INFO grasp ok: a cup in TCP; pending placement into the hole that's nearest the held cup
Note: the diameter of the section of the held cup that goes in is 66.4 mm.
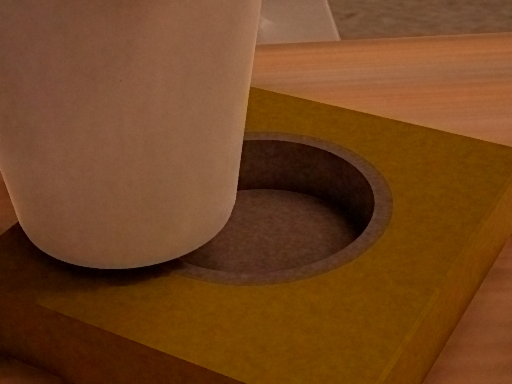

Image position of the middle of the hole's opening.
[255, 199]

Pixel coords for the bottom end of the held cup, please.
[128, 204]

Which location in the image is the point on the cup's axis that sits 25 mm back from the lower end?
[120, 128]

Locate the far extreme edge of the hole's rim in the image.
[244, 140]

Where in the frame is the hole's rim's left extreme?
[135, 209]

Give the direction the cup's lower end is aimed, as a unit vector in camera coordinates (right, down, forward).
[0.02, 0.83, 0.55]

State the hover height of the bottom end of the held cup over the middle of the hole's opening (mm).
5.6 mm

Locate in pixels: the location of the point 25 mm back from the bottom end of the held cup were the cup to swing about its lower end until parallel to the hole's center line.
[119, 128]

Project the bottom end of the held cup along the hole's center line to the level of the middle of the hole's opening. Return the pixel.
[130, 220]

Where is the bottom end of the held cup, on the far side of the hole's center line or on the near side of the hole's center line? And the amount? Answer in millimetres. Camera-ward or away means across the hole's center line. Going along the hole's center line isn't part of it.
Near side, 5.4 mm

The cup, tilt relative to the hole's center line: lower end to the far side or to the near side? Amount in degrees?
0°

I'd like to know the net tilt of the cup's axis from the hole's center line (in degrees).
1°
